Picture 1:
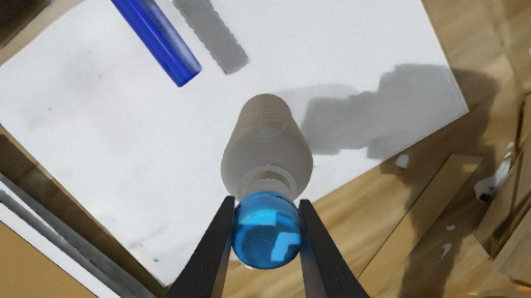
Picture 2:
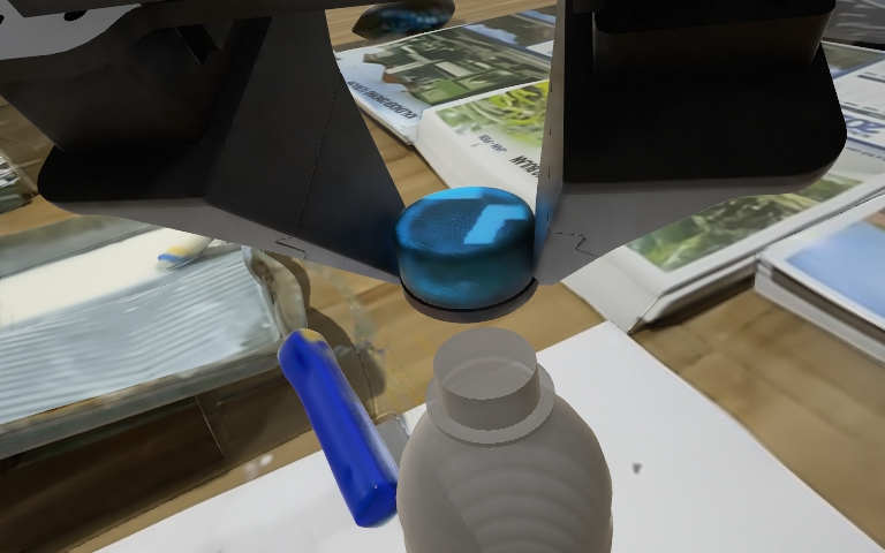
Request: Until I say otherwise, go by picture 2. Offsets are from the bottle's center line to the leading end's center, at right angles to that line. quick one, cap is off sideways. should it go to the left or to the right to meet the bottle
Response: to the right

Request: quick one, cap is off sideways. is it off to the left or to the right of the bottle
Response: to the left

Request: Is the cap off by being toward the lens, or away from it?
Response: Away from the lens, 2.6 mm.
